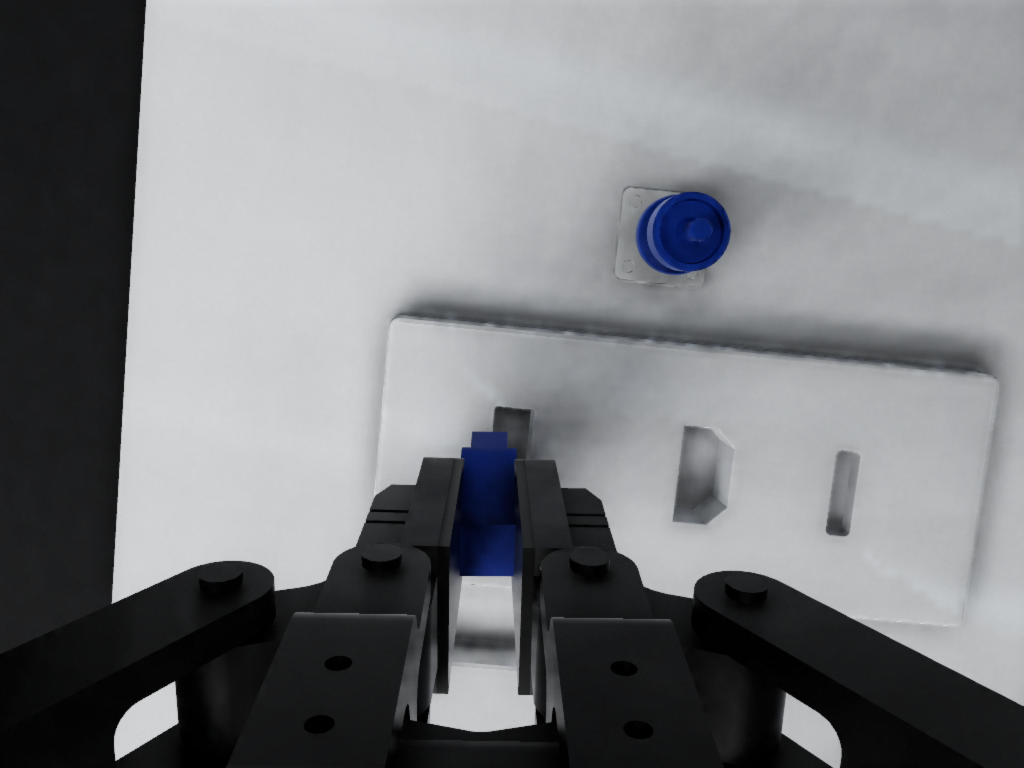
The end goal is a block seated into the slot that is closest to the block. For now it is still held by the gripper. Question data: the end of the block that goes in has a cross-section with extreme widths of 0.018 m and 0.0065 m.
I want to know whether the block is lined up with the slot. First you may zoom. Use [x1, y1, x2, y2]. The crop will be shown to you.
[370, 350, 580, 560]
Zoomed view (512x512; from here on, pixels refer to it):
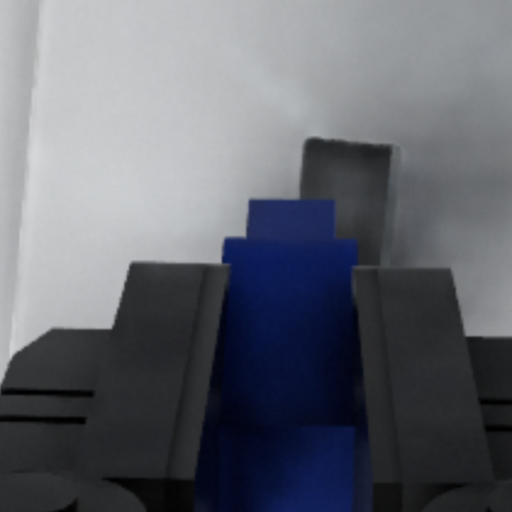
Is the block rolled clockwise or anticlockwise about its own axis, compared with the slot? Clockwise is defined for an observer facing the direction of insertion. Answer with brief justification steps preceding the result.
Across its leading end, its midline runs from (248, 307) to (334, 308)
Matched to the slot, that would run from (248, 303) to (333, 311)
So it's rolled about 5° anticlockwise
Answer: anticlockwise
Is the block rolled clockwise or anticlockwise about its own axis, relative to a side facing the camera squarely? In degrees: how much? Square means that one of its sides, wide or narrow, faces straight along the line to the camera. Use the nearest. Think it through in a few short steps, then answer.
Across its leading end, its midline runs from (248, 307) to (334, 308)
Square to the camera, that would run from (248, 306) to (334, 308)
So it's rolled about 1° anticlockwise
Answer: 1° anticlockwise
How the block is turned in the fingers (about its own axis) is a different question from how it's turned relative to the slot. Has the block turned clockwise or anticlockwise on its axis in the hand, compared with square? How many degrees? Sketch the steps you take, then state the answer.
Across its leading end, its midline runs from (248, 307) to (334, 308)
Square in the fingers, that would run from (248, 306) to (334, 308)
So it's rolled about 1° anticlockwise
Answer: 1° anticlockwise
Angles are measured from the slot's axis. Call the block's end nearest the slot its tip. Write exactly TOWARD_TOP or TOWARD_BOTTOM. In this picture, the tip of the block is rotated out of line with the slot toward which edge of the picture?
TOWARD_TOP
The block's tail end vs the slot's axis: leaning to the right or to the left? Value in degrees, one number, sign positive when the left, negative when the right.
+1
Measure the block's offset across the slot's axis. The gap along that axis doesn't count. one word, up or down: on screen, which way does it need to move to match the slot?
up
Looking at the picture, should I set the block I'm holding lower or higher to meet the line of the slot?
higher
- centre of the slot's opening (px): (340, 266)
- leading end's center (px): (291, 307)
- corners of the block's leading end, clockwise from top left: (248, 198), (335, 199), (332, 412), (248, 411)
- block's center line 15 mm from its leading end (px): (288, 405)
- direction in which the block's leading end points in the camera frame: [-0.01, -0.36, 0.93]
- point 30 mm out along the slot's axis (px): (356, 355)
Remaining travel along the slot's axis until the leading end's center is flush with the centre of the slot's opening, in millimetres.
Unclear from nearly end-on: roughly 0 to 14 mm. A look from the side would settle it.
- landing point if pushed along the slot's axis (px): (290, 297)
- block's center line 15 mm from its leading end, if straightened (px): (293, 352)
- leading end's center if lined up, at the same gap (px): (342, 276)
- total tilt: 15°
